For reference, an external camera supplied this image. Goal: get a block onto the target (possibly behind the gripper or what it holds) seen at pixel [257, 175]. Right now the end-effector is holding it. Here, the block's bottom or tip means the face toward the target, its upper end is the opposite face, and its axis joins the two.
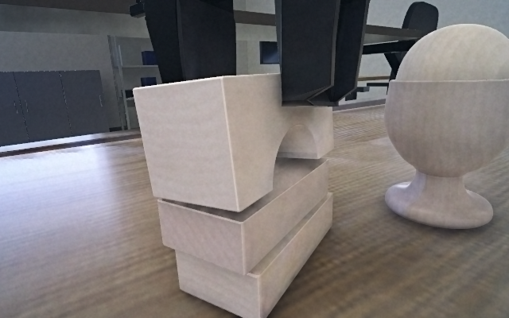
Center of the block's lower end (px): (258, 169)
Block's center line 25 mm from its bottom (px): (250, 91)
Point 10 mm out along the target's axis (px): (256, 145)
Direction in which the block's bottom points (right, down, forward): [0.10, 0.97, 0.24]
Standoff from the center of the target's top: 2.5 mm
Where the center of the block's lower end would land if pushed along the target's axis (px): (259, 176)
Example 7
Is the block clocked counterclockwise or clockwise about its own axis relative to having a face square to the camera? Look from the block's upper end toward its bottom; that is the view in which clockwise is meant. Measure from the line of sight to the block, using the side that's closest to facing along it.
Clockwise
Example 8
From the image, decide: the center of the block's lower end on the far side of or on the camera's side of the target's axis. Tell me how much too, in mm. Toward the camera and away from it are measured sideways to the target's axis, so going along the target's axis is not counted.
Camera's side, 1.5 mm
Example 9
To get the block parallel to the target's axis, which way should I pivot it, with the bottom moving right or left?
Left
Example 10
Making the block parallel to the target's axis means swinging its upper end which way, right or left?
Right
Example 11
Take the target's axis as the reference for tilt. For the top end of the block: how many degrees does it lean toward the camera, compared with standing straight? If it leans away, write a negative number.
-2°
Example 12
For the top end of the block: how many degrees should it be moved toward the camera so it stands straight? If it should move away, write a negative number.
+2°
